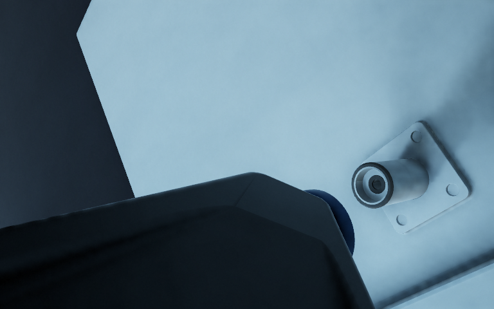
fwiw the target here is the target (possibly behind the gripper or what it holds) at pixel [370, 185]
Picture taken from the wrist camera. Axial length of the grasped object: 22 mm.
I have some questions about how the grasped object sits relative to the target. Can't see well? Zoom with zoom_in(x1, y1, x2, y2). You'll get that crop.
zoom_in(220, 89, 440, 309)
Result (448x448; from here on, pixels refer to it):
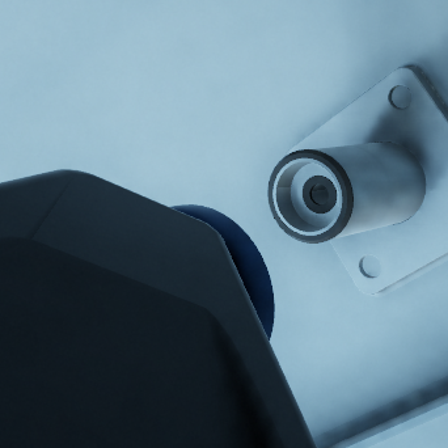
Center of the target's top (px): [306, 196]
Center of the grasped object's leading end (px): [199, 293]
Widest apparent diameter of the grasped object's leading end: 184 px
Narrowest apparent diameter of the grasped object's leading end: 143 px
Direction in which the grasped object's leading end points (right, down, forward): [0.71, -0.03, 0.70]
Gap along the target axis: 16.4 mm
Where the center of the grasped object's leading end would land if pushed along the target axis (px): [311, 263]
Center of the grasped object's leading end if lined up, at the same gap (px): [193, 216]
